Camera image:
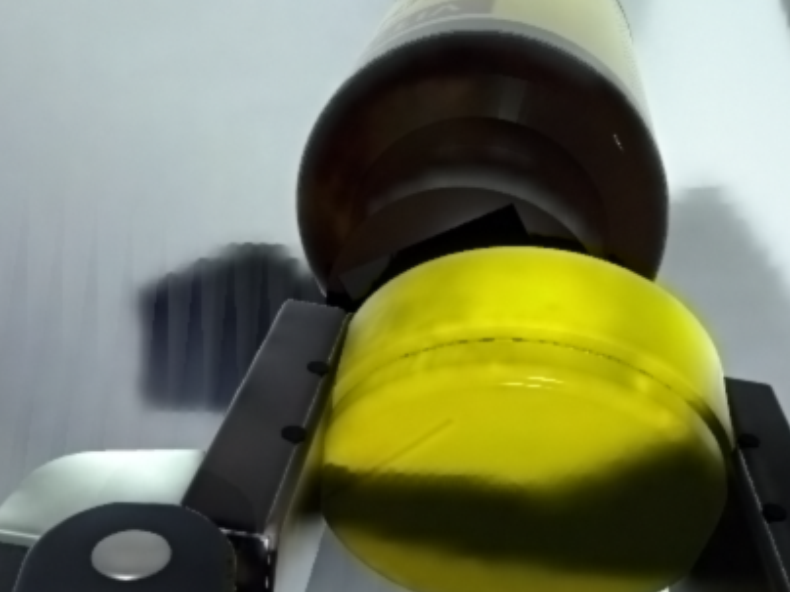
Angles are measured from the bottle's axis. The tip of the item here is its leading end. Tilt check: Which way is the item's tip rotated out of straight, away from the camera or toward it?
The tip is rotated 14° toward the camera.

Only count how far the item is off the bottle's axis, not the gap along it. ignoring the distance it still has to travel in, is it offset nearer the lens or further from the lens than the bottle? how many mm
further from the lens, 2.4 mm

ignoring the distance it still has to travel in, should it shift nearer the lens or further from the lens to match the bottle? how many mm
nearer the lens, 2.4 mm

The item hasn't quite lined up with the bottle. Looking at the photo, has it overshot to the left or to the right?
It has overshot to the right.
